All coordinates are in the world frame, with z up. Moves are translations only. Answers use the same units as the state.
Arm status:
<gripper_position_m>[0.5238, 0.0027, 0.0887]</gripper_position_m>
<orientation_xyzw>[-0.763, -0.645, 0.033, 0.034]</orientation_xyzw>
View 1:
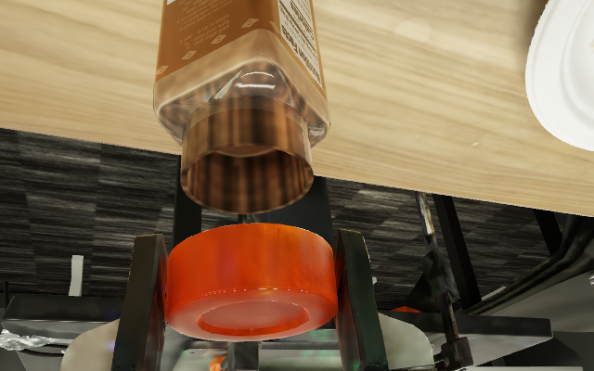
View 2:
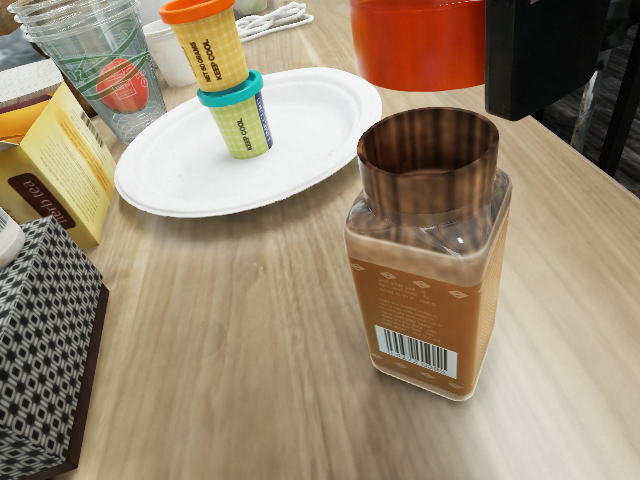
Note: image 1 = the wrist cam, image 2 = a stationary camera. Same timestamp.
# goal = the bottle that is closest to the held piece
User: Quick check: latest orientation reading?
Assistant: [-0.763, -0.645, 0.033, 0.034]

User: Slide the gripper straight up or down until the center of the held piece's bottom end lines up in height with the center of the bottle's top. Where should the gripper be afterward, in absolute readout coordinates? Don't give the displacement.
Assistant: [0.5238, 0.0027, 0.0682]

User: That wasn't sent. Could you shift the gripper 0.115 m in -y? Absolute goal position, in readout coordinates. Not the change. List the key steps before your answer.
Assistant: Now at [0.5238, 0.0027, 0.0887]
Move by [0.0000, -0.1150, 0.0000]
x: 0.5238 + 0.0000 = 0.5238
y: 0.0027 - 0.1150 = -0.1123
z: 0.0887 + 0.0000 = 0.0887
Answer: [0.5238, -0.1123, 0.0887]
